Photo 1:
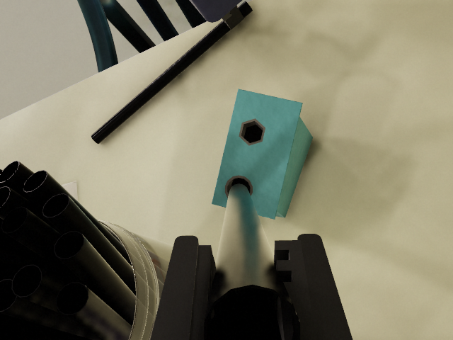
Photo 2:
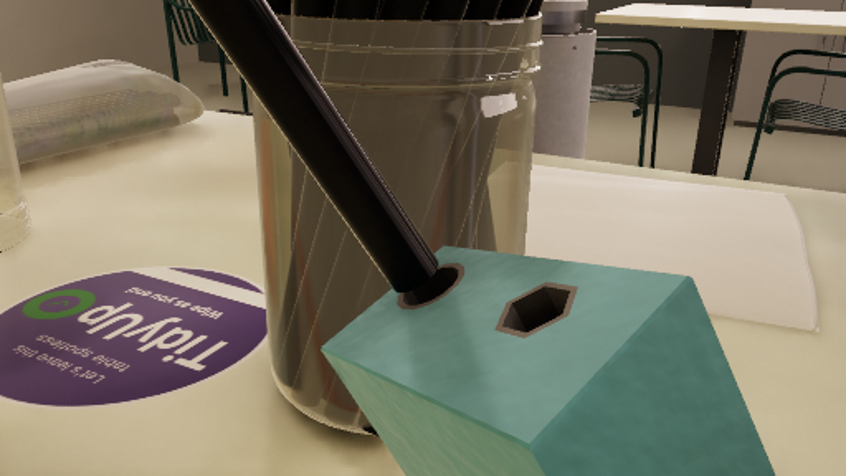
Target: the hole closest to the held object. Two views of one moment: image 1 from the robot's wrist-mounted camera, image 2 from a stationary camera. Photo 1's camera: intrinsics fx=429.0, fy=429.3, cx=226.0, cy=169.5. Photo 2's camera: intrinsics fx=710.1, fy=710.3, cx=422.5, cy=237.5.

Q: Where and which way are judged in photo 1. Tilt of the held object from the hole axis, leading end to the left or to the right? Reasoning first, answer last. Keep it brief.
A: Leading end at (238,193)
50 mm back along its center line: (239,202)
If it were straight, that would be at (231,202)
The difference has a component of 8.4 px to the right
At about 2.15 px/mm, that's 8.4 / 2.15 = 3.9 mm
Its tail end leans asin(3.9 / 50) = 4° that way, so its leading end points to the left
Answer: left

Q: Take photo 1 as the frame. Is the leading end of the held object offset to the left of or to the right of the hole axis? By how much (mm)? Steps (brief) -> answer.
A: Leading end at (238,193), hole at (238,189)
Gap along the axis ≈ 3.2 mm
Pushed straight in, it lands at (239,193)
Its miss has a component of 0.6 px to the right
Scale that way ≈ 1.7 px/mm
Offset = 0.6 / 1.7 = 0.4 mm
Answer: 0.4 mm right

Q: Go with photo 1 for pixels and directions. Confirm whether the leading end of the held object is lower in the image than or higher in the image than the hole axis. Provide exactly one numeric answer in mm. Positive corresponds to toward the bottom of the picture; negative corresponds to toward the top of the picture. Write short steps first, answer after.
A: Leading end at (238,193), hole at (238,189)
Gap along the axis ≈ 3.2 mm
Pushed straight in, it lands at (239,193)
Its miss has a component of 3.7 px toward the bottom of the picture
Scale that way ≈ 1.7 px/mm
Offset = 3.7 / 1.7 = 2.2 mm
Answer: 2.2

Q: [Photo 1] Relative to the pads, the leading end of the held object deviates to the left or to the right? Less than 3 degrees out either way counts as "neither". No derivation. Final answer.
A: neither
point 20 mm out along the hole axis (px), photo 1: (236,192)
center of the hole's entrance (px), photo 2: (430,285)
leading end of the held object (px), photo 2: (415,275)
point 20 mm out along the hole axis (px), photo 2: (385,208)
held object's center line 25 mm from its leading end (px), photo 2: (352,182)
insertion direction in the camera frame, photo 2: [0.47, 0.82, 0.34]
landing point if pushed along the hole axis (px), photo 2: (422,287)

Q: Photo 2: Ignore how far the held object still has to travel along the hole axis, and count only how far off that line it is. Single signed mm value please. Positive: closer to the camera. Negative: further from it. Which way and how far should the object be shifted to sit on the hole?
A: 1.5
